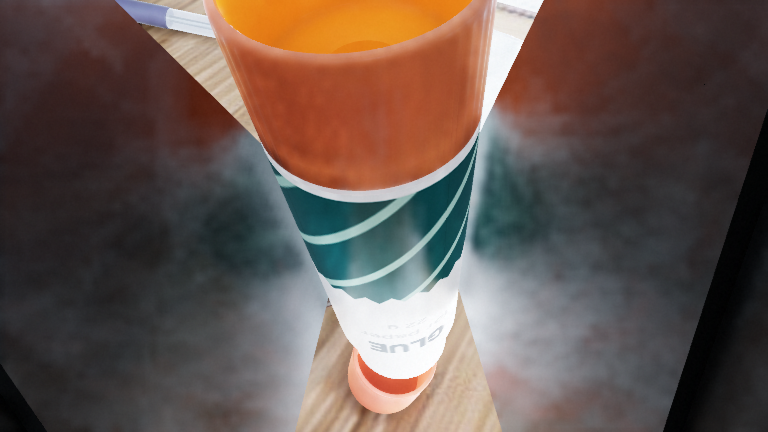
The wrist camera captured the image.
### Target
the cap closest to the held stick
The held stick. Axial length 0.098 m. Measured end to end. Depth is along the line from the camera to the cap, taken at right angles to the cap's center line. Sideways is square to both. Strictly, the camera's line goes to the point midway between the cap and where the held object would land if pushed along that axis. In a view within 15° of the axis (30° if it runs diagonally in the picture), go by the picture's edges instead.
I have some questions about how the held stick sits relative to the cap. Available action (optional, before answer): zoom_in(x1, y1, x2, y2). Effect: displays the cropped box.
zoom_in(280, 32, 680, 432)
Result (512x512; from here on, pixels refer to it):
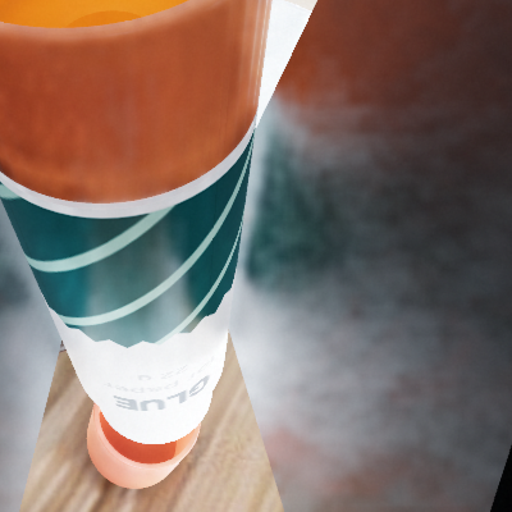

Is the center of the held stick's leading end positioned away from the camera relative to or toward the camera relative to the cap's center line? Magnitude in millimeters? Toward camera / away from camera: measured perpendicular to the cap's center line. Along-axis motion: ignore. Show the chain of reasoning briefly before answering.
Bottom at (154,384), cap at (148,412)
Gap along the axis ≈ 28.9 mm
Pushed straight in, it lands at (133,425)
Its miss has a component of 18.1 px toward the camera
Scale that way ≈ 4.02 px/mm
Offset = 18.1 / 4.02 = 4.5 mm
So: 4.5 mm toward

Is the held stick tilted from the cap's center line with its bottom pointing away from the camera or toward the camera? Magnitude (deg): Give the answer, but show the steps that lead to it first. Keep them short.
Bottom at (154,384)
50 mm back along its center line: (136,260)
If it were straight, that would be at (217,259)
The difference has a component of 33.9 px toward the camera
At about 6.25 px/mm, that's 33.9 / 6.25 = 5.4 mm
Its top leans asin(5.4 / 50) = 6° that way, so its bottom points away from the camera
So: 6° away

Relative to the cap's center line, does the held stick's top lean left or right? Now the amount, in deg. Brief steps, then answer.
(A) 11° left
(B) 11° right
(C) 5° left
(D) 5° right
Bottom at (154,384)
50 mm back along its center line: (136,260)
If it were straight, that would be at (217,259)
The difference has a component of 70.4 px left
At about 7.45 px/mm, that's 70.4 / 7.45 = 9.4 mm
Its top leans asin(9.4 / 50) = 11° that way, so its bottom points right
So: A

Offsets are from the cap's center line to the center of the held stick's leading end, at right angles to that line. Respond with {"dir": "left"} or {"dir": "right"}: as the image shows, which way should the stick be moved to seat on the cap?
{"dir": "right"}
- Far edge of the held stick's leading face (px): (178,335)
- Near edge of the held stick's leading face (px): (127,437)
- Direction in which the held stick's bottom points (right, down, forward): [0.08, 0.54, 0.84]
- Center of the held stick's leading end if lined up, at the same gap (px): (171,370)
